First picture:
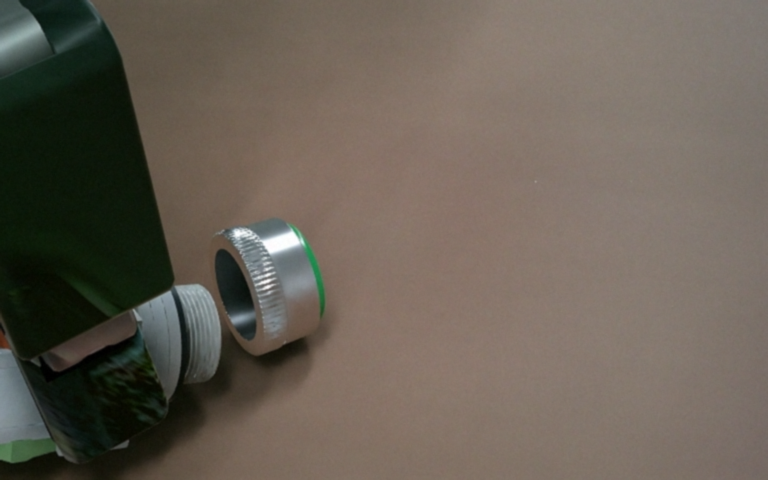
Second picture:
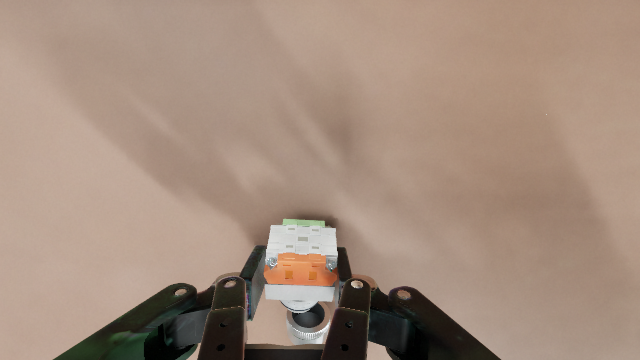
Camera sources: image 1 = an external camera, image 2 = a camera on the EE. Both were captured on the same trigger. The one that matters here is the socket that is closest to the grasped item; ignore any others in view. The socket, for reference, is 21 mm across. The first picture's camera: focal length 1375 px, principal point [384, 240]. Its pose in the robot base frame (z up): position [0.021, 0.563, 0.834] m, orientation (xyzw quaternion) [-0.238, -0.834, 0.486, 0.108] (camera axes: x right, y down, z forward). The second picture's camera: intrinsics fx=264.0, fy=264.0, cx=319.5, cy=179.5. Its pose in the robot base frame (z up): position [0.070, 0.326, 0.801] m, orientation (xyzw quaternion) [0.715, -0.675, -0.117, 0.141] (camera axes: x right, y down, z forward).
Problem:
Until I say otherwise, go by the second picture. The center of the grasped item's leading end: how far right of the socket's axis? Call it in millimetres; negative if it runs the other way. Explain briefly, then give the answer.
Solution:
Leading end at [299, 297], socket at [308, 313]
Gap along the axis ≈ 11.2 mm
Pushed straight in, it lands at [298, 310]
Its miss has a component of 10.0 px left
Scale that way ≈ 1.54 px/mm
Offset = 10.0 / 1.54 = 6.5 mm
Answer: -6.5
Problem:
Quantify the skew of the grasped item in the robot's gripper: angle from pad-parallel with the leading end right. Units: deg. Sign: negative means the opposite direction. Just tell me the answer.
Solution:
-3
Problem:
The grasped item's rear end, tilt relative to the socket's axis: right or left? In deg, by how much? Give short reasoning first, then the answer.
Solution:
Leading end at [299, 297]
50 mm back along its center line: [302, 245]
If it were straight, that would be at [302, 229]
The difference has a component of 1.7 px right
At about 1.83 px/mm, that's 1.7 / 1.83 = 0.9 mm
Its rear end leans asin(0.9 / 50) = 1° that way, so its leading end points left
Answer: 1 deg right
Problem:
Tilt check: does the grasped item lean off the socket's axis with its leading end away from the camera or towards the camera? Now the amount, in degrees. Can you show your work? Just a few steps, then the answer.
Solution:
Leading end at [299, 297]
50 mm back along its center line: [302, 245]
If it were straight, that would be at [302, 229]
The difference has a component of 13.2 px towards the camera
At about 1.03 px/mm, that's 13.2 / 1.03 = 12.8 mm
Its rear end leans asin(12.8 / 50) = 15° that way, so its leading end points away from the camera
Answer: 15 deg away
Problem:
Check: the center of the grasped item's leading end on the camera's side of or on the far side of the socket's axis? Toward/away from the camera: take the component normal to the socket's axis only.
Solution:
Far side
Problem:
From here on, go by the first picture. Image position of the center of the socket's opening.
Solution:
[235, 294]
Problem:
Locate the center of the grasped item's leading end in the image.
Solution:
[201, 332]
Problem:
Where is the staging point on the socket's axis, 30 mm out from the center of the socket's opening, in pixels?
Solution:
[106, 338]
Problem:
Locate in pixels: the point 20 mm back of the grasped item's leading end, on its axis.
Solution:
[112, 341]
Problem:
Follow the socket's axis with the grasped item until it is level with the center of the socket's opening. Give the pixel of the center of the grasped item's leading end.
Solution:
[248, 316]
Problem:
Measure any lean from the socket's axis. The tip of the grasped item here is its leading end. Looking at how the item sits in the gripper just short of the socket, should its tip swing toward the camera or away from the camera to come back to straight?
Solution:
Its tip should swing 8° toward the camera.
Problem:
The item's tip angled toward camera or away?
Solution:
away
